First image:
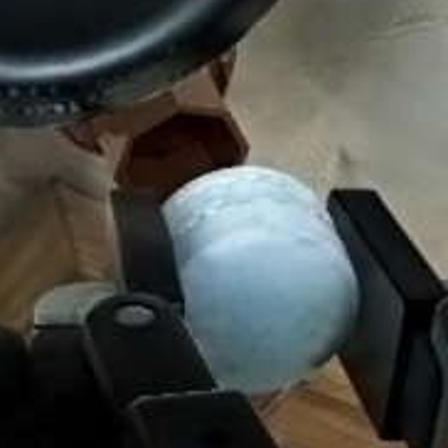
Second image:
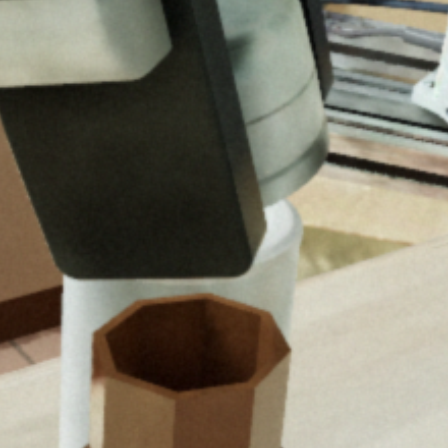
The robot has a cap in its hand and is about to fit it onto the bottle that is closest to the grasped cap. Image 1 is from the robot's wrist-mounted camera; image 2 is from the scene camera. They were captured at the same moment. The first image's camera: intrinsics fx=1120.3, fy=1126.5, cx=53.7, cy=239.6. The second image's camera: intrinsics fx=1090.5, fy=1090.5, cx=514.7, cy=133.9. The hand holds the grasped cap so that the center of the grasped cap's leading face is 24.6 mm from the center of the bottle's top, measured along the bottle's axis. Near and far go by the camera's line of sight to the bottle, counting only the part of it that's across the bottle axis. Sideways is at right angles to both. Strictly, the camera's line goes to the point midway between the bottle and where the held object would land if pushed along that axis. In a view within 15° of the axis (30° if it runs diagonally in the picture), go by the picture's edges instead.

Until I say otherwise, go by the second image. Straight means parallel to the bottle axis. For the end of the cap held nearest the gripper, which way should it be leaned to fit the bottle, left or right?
right

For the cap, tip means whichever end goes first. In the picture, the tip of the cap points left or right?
right

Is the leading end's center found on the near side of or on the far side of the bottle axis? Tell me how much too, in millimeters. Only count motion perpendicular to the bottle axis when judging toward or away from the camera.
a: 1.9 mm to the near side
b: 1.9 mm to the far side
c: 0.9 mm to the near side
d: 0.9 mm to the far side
b

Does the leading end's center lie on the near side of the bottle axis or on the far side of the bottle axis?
Far side

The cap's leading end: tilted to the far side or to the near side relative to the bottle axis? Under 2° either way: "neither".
Far side

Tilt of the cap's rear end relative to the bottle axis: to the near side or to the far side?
Near side

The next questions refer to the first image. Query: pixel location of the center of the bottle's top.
(181, 163)

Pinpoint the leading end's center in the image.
(237, 250)

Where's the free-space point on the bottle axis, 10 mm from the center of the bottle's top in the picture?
(198, 198)

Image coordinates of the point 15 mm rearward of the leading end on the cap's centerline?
(256, 301)

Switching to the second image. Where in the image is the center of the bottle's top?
(193, 342)

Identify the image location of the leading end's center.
(206, 159)

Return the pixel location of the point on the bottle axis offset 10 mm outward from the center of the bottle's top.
(198, 273)

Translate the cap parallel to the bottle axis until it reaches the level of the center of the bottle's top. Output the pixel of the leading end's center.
(193, 333)

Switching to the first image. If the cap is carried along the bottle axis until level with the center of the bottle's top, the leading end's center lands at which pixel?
(192, 159)

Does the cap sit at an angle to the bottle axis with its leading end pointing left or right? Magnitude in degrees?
3° right

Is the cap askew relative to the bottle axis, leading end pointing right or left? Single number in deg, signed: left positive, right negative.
-3

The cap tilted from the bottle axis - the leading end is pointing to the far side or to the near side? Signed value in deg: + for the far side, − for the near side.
+14

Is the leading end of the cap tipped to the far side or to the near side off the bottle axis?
Far side
